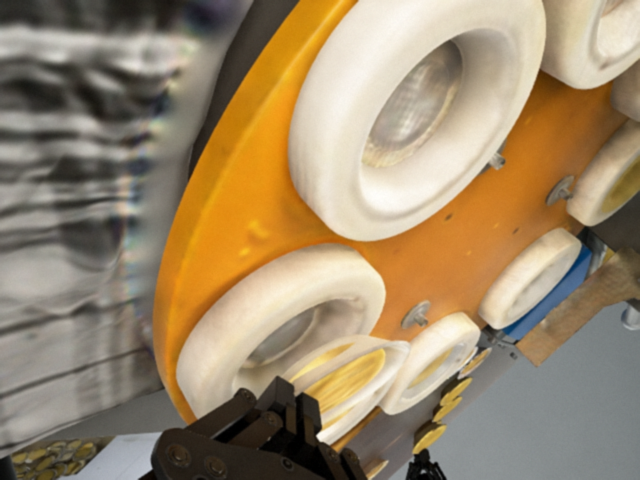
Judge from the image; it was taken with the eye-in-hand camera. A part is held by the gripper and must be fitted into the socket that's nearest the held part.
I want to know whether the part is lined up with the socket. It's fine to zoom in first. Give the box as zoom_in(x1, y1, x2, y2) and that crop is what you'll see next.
zoom_in(160, 230, 410, 480)
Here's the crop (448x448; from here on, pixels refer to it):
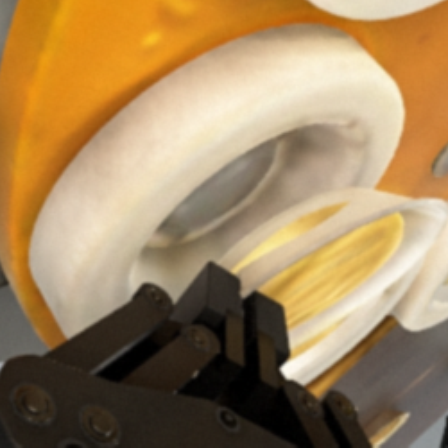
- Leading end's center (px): (288, 243)
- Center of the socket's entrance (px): (250, 222)
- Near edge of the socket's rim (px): (213, 174)
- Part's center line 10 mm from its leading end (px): (308, 279)
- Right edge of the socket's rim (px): (358, 139)
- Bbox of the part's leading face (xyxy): [198, 183, 373, 301]
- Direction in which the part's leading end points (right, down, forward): [-0.49, -0.73, 0.48]
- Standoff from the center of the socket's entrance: 12.6 mm
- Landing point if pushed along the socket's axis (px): (259, 205)
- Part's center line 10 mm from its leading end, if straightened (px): (312, 276)
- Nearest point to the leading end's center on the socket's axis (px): (278, 260)

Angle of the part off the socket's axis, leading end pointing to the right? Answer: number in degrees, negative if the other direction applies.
6

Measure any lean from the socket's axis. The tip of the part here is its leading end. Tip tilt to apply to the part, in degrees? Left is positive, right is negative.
+6°

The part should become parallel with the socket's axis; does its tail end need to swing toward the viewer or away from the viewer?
Toward

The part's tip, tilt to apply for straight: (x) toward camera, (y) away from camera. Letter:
y

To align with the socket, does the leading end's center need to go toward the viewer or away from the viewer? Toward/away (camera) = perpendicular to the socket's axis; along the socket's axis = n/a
Away

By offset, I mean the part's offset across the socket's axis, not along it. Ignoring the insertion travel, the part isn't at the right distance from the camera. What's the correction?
Move it farther from the camera.
